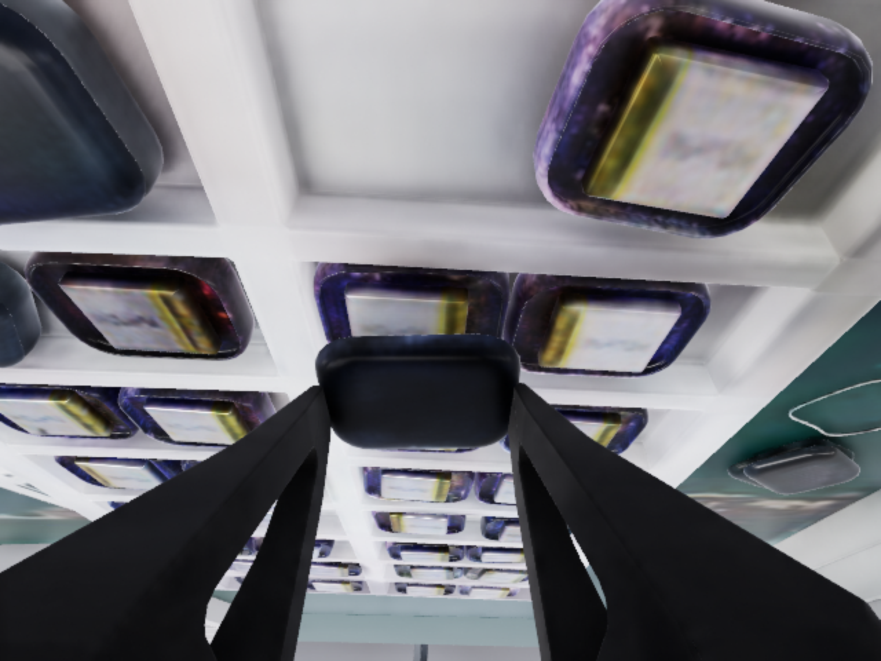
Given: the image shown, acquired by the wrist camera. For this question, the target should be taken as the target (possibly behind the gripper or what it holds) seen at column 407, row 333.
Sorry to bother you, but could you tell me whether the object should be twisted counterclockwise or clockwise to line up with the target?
Clockwise
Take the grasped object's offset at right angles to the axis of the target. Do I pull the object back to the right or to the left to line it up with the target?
left
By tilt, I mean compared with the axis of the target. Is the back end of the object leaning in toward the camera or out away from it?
toward
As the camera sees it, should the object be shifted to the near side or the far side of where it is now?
the near side
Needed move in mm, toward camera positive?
3 mm
